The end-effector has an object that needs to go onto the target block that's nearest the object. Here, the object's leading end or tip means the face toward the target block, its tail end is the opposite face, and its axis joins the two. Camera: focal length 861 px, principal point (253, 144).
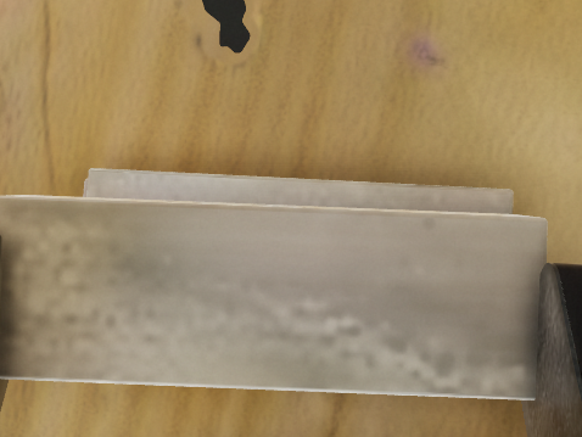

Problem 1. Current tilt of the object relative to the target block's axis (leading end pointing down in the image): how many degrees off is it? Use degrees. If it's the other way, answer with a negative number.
-3.2
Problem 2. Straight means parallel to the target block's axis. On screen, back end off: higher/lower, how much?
Lower, 3.2°
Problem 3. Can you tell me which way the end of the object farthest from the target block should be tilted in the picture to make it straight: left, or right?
Left
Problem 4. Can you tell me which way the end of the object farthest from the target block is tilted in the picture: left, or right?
Right
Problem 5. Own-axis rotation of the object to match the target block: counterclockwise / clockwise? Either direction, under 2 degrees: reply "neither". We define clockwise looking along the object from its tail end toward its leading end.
neither
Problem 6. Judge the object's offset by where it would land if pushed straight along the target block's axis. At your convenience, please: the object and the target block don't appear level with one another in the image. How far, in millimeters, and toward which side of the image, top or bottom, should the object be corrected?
Toward the top, 5.3 mm
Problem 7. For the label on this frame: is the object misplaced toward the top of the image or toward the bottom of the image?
Bottom
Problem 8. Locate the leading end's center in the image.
(265, 285)
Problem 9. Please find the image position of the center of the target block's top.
(285, 248)
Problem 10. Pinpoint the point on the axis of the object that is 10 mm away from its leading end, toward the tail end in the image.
(266, 294)
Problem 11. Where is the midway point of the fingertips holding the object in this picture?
(270, 232)
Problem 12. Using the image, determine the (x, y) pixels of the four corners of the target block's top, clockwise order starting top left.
(86, 165), (516, 187), (510, 343), (75, 305)
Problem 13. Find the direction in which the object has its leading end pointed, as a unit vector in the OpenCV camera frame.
[0.00, 0.05, 1.00]
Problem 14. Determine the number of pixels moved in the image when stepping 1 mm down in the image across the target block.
5.8
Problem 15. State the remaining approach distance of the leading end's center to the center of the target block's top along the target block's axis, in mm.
Hard to tell from nearly end-on: probably 11 to 27 mm. A side view would help.
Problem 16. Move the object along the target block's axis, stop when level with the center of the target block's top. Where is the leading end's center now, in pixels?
(286, 279)
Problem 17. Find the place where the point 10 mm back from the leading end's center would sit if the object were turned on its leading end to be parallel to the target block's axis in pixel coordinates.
(251, 290)
